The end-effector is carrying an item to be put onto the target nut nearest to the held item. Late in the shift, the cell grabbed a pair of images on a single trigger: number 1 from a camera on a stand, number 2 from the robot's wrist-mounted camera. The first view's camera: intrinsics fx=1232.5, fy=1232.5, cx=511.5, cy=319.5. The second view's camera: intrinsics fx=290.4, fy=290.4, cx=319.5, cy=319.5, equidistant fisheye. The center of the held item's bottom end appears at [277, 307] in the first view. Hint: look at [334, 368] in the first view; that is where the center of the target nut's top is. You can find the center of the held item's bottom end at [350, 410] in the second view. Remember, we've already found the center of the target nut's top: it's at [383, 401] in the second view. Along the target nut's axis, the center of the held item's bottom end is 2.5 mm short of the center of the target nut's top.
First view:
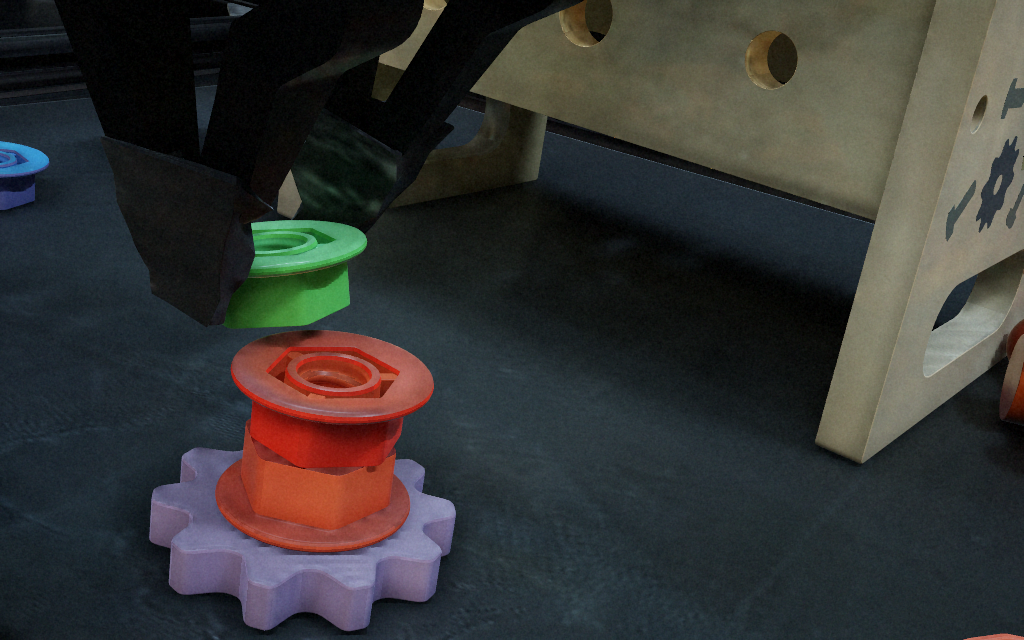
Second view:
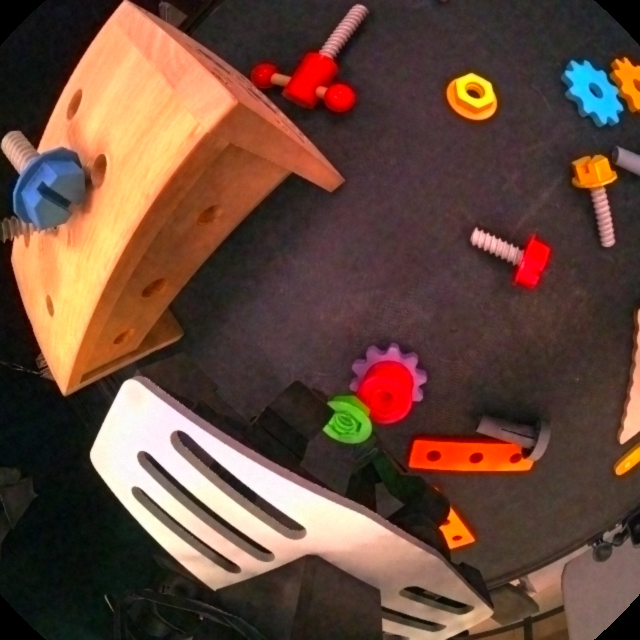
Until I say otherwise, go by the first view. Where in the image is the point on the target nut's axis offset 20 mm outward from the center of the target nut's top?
[346, 259]
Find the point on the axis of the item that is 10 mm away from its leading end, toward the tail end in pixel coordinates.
[272, 255]
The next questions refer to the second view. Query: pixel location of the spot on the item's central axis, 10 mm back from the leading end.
[344, 421]
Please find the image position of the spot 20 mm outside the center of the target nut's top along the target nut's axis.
[379, 419]
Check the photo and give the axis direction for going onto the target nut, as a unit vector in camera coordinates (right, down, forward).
[0.30, -0.26, 0.92]
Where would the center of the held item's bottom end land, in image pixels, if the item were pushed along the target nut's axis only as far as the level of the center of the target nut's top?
[350, 408]
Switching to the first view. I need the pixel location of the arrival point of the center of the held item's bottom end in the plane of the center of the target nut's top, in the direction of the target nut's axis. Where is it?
[276, 320]
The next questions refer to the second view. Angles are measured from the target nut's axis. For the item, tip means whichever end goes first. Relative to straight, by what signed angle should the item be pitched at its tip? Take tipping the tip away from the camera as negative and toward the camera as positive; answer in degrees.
-11°
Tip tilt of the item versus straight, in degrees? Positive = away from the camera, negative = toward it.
-11°
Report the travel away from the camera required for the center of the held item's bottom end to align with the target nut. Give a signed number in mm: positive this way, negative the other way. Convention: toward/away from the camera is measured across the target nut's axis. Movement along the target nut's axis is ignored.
-12
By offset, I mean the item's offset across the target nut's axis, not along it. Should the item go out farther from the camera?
No
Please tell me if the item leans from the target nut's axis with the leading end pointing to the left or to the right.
Right
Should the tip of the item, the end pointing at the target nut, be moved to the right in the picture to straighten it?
No
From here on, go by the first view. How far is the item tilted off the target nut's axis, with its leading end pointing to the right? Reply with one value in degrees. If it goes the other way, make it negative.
10
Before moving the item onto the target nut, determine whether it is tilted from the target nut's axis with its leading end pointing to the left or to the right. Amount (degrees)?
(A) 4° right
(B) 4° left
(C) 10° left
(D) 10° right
D
